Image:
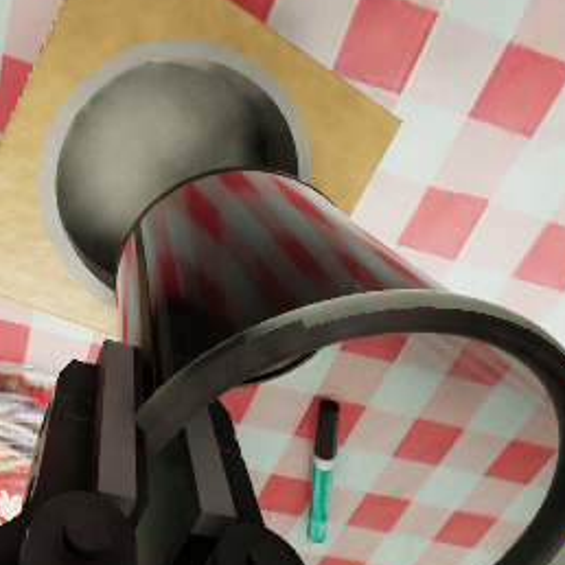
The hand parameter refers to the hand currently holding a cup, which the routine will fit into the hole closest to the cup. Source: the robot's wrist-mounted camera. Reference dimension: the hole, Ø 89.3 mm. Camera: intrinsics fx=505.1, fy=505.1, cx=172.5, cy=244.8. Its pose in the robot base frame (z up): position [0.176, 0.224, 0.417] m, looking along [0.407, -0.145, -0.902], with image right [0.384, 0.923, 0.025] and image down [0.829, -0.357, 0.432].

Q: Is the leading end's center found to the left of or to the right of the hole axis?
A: Right
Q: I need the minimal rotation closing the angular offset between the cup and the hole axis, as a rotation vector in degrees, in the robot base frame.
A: [-12, -2, 0]
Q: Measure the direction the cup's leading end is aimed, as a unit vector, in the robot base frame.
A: [0.01, -0.09, -1.00]
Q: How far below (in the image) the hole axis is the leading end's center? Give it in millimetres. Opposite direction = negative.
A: 30.8
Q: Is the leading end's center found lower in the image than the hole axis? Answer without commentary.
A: Yes
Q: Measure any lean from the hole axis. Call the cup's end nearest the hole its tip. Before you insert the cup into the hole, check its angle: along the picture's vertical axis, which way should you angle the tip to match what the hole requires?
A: Down
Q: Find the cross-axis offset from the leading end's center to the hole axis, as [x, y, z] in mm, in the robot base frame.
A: [-33.8, -0.4, -1.4]
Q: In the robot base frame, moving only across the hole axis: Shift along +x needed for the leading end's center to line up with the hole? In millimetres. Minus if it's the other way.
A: -33.8
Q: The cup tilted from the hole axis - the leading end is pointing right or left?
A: Right
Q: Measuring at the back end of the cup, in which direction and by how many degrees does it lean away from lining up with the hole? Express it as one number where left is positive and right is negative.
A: +10°
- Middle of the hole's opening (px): [185, 189]
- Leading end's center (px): [236, 282]
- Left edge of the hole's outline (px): [55, 196]
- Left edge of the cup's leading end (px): [113, 284]
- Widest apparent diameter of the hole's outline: 252 px
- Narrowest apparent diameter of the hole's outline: 238 px
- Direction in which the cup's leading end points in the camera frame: [-0.10, -0.39, 0.92]
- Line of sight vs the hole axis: 20°
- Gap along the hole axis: 15.5 mm
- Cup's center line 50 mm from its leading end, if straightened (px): [313, 348]
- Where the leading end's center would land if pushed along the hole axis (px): [219, 268]
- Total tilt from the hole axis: 12°
